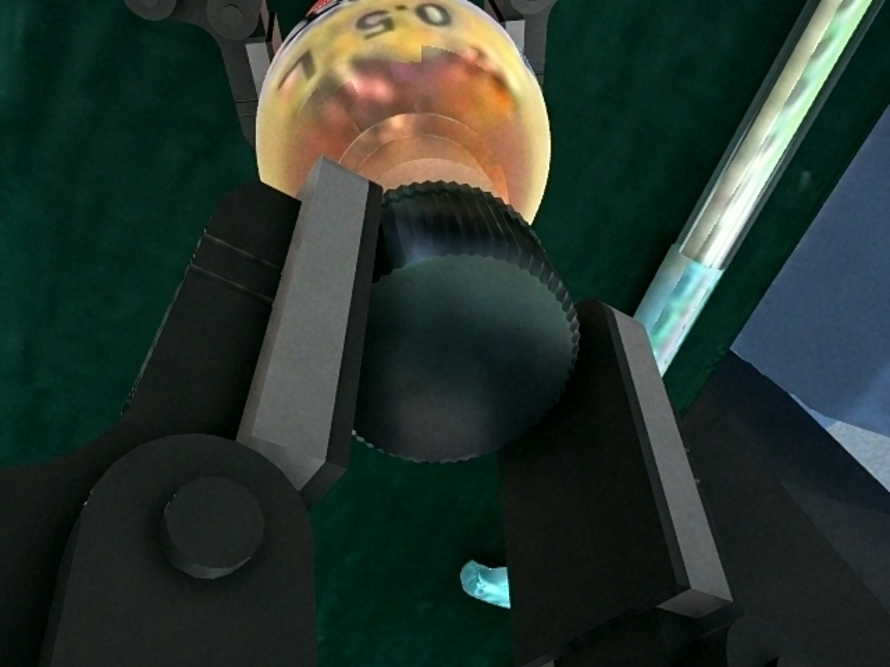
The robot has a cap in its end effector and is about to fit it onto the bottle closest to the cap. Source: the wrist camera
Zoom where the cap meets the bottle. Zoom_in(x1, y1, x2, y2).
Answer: zoom_in(190, 150, 550, 510)
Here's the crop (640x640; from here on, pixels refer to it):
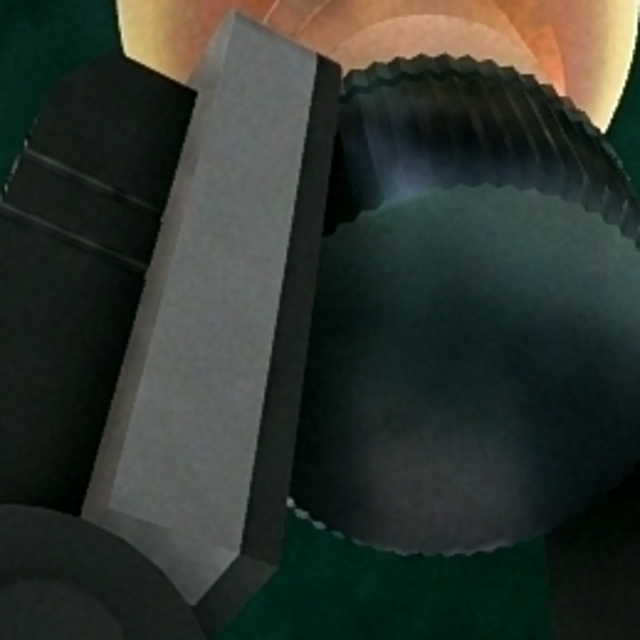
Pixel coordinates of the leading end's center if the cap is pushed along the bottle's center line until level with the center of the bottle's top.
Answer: [406, 166]
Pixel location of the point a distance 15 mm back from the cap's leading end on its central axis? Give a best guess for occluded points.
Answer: [460, 369]
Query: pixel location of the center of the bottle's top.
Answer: [427, 161]
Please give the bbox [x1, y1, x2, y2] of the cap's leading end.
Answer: [218, 52, 632, 424]
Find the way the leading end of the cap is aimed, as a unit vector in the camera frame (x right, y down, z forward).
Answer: [-0.14, -0.51, 0.85]
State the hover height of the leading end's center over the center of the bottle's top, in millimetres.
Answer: 17.8 mm
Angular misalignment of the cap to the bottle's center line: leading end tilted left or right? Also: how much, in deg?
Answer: 0°
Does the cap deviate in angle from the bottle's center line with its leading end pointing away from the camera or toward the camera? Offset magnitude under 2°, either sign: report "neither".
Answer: toward
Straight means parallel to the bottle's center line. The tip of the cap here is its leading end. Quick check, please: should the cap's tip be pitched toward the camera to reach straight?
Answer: No
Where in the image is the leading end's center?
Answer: [429, 255]
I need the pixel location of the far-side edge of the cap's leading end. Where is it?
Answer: [475, 416]
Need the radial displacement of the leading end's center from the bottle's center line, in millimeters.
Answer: 1.8 mm
